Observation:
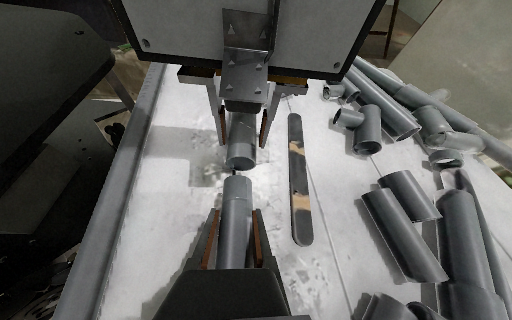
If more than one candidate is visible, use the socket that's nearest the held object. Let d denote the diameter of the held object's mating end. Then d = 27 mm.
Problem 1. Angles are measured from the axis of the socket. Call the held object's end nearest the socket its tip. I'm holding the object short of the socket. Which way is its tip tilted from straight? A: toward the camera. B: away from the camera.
B

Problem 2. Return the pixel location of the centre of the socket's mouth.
[241, 163]

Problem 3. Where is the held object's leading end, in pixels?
[237, 182]

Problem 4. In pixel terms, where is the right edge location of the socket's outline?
[254, 164]

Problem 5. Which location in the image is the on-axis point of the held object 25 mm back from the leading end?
[236, 208]

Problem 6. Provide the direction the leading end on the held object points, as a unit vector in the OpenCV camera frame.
[-0.03, -0.77, 0.64]

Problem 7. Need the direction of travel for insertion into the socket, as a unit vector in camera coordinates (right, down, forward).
[0.01, -0.86, 0.51]

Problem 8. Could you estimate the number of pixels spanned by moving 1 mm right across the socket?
0.9

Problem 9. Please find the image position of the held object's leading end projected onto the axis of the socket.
[239, 184]
